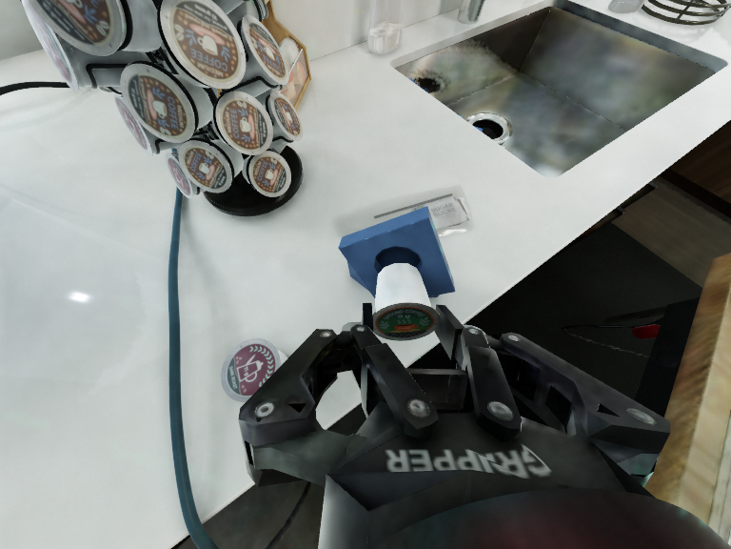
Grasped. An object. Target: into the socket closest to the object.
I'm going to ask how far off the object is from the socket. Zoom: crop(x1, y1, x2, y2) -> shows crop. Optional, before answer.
crop(330, 220, 460, 350)
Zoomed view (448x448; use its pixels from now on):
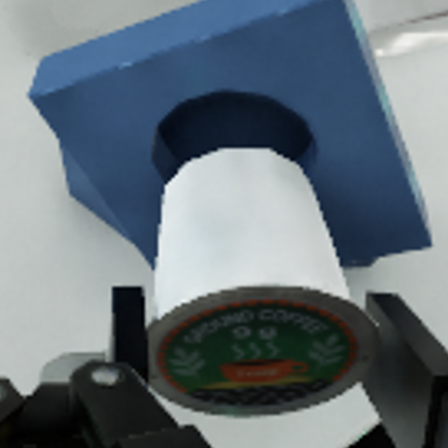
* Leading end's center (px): [236, 199]
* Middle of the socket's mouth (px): [232, 155]
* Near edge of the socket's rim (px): [237, 90]
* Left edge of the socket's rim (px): [150, 150]
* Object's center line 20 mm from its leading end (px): [244, 262]
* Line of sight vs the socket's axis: 43°
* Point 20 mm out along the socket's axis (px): [228, 216]
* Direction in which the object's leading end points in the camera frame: [0.01, -0.72, 0.70]
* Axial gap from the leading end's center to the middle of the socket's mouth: 3.0 mm
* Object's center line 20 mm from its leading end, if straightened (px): [231, 261]
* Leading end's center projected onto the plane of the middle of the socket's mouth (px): [236, 190]
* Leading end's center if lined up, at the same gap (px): [232, 164]
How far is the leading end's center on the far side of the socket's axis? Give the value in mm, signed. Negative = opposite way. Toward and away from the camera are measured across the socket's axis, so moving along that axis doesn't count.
+12.0
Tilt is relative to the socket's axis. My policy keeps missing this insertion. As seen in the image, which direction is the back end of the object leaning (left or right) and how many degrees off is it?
Right, 8 degrees
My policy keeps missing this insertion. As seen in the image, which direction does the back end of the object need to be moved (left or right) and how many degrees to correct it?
Left, 8 degrees
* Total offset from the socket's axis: 12.1 mm
